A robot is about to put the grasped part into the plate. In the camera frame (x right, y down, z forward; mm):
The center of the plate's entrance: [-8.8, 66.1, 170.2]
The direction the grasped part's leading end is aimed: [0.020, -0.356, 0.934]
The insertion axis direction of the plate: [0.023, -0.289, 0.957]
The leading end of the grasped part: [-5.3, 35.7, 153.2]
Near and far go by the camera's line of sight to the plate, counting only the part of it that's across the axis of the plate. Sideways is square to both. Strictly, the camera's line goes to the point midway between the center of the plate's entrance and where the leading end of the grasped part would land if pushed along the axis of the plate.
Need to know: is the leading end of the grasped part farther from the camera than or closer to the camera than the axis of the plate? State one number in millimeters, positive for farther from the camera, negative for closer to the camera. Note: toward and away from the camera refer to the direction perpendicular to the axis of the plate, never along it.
-34
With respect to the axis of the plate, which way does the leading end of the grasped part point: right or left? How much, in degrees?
1° left
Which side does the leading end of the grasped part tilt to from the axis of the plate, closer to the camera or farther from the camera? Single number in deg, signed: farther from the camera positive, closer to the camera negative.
-4
